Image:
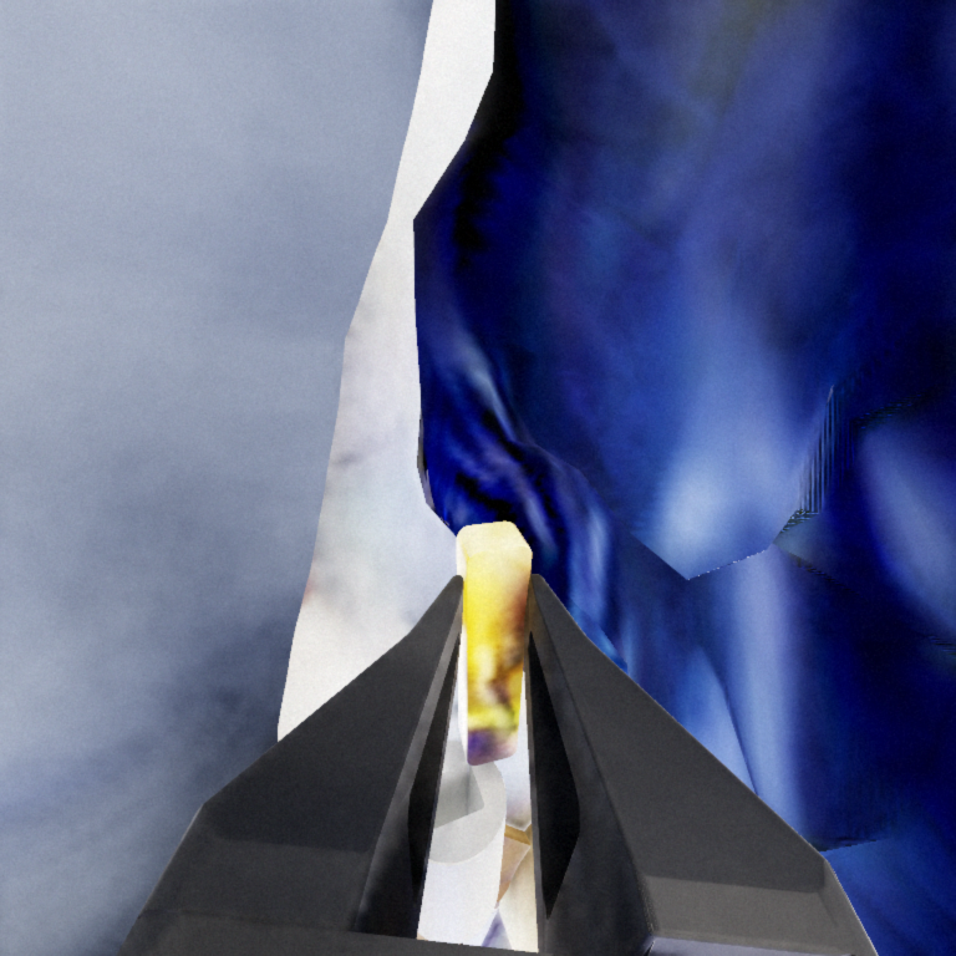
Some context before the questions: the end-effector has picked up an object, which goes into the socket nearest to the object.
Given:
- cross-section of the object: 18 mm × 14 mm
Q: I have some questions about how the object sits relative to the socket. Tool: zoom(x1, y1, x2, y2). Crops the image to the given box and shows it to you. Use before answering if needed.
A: zoom(290, 620, 610, 940)
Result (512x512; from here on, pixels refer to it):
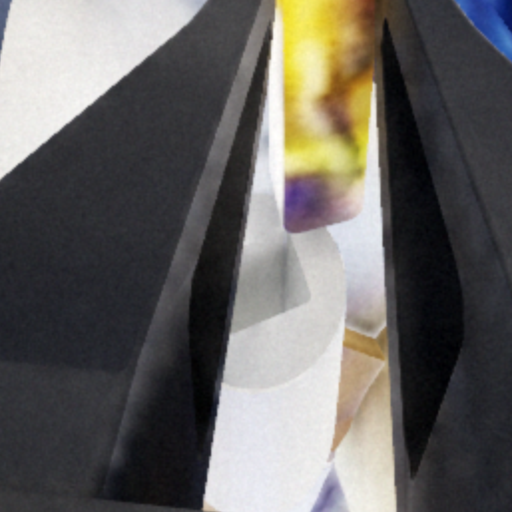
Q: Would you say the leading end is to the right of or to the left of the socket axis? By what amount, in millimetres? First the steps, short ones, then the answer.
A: Leading end at (315, 197), socket at (258, 279)
Gap along the axis ≈ 18.0 mm
Pushed straight in, it lands at (312, 250)
Its miss has a component of 52.8 px right
Scale that way ≈ 4.43 px/mm
Offset = 52.8 / 4.43 = 11.9 mm
Final answer: 11.9 mm right
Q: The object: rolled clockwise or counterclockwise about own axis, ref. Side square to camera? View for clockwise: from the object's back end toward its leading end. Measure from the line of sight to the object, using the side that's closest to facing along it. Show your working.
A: Across its leading end, its midline runs from (279, 206) to (350, 189)
Square to the camera, that would run from (278, 195) to (352, 199)
So it's rolled about 17° counterclockwise
Final answer: Counterclockwise
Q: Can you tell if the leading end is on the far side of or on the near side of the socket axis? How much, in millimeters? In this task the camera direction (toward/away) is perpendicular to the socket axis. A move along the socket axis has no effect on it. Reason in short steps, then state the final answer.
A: Leading end at (315, 197), socket at (258, 279)
Gap along the axis ≈ 18.0 mm
Pushed straight in, it lands at (312, 250)
Its miss has a component of 30.9 px to the far side
Scale that way ≈ 4.8 px/mm
Offset = 30.9 / 4.8 = 6.4 mm
Final answer: 6.4 mm to the far side
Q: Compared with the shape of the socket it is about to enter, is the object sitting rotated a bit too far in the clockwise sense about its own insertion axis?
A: Yes
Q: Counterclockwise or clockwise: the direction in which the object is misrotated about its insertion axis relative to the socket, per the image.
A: clockwise
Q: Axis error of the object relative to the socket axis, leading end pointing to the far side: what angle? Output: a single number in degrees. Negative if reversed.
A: 1
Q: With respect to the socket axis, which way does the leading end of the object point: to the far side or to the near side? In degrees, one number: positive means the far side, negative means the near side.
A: 1
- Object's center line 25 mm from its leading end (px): (317, 117)
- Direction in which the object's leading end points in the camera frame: [-0.01, 0.92, 0.40]
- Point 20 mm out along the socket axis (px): (259, 219)
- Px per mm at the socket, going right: 4.5
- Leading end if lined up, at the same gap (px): (258, 225)
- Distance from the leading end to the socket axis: 13.5 mm
